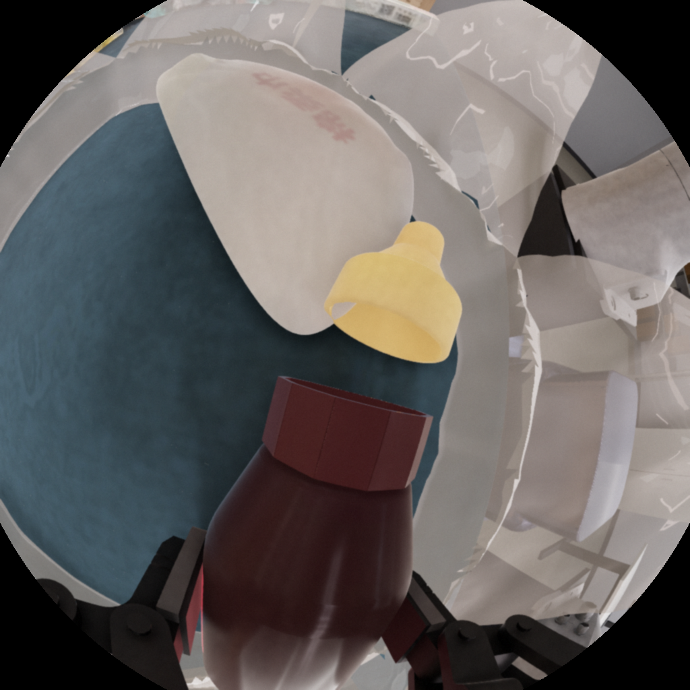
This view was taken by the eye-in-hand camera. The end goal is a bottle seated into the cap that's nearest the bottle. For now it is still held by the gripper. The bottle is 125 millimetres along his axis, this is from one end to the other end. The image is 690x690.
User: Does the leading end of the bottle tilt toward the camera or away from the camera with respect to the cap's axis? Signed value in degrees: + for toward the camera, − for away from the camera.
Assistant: +6.8
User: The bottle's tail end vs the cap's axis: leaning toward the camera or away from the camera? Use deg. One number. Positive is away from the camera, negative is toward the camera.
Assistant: +6.8
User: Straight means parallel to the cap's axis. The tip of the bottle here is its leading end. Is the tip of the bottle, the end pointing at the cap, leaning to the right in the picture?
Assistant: No
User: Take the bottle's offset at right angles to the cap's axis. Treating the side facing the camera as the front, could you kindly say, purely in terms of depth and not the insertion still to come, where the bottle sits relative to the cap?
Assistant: In front of it
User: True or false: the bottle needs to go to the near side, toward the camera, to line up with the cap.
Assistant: False
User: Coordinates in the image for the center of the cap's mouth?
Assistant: [384, 335]
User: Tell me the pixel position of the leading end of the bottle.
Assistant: [355, 396]
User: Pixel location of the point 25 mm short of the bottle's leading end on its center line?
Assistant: [328, 491]
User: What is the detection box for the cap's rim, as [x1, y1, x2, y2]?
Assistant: [329, 302, 441, 361]
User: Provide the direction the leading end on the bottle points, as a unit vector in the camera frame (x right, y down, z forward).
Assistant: [0.26, -0.96, 0.12]
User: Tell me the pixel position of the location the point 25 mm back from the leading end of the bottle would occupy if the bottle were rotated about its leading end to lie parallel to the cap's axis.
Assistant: [312, 490]
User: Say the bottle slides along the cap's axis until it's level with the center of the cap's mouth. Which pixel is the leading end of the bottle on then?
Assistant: [391, 313]
